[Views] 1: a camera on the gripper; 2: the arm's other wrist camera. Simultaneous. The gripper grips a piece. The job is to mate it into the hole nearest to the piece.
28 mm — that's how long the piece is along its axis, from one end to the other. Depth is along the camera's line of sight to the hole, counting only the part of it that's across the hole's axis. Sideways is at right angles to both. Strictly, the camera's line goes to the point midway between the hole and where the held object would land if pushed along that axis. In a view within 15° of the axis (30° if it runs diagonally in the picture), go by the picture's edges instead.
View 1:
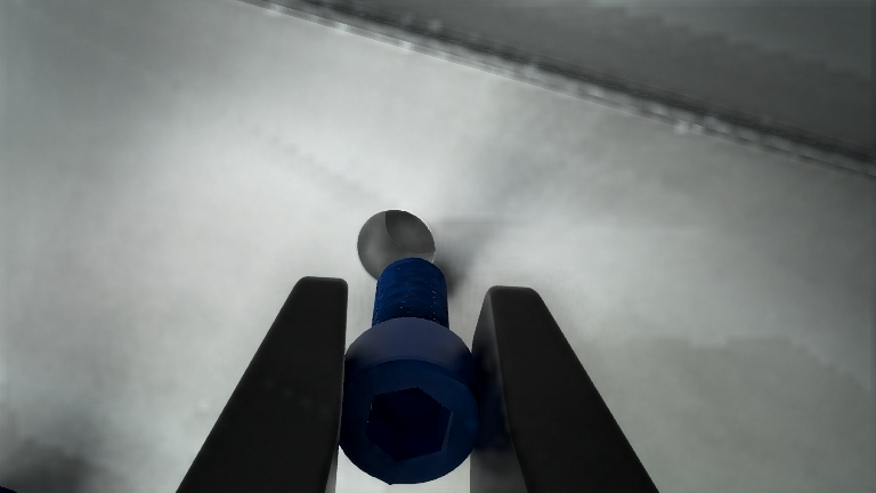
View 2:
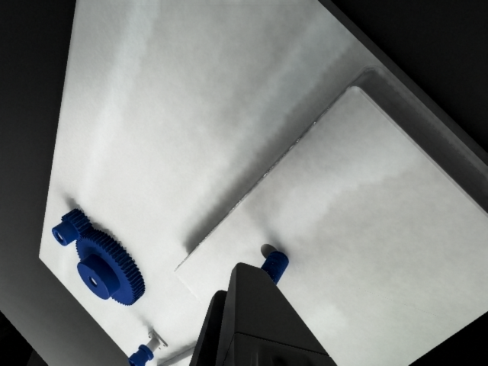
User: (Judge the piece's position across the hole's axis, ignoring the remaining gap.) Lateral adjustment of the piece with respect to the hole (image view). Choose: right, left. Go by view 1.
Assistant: Left
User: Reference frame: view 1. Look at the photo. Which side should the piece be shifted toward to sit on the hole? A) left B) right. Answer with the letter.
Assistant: A
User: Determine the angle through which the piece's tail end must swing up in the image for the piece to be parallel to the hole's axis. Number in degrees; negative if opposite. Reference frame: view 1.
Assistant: 5.9
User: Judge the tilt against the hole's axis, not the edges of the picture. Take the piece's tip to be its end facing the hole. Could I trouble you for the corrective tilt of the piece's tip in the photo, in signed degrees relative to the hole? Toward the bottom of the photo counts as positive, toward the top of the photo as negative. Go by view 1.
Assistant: +5.9°
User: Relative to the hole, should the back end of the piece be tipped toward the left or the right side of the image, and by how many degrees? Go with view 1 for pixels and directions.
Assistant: Toward the left side, 10.5 degrees
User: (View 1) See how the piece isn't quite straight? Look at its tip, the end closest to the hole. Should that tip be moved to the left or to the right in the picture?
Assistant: Right
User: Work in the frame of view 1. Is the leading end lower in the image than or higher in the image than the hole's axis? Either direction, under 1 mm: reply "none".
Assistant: Lower
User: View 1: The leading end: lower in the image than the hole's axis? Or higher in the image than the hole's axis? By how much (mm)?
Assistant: Lower, 4 mm
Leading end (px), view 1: [411, 287]
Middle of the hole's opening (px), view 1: [395, 248]
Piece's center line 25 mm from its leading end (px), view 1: [408, 404]
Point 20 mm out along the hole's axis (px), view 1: [349, 304]
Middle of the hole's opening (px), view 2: [270, 253]
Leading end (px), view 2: [279, 259]
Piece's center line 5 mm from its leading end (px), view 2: [274, 266]
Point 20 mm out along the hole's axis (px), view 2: [241, 287]
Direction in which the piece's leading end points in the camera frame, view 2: [0.43, -0.41, 0.81]
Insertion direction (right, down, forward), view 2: [0.57, -0.48, 0.67]
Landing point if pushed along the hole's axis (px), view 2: [280, 257]
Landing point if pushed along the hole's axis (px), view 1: [413, 284]
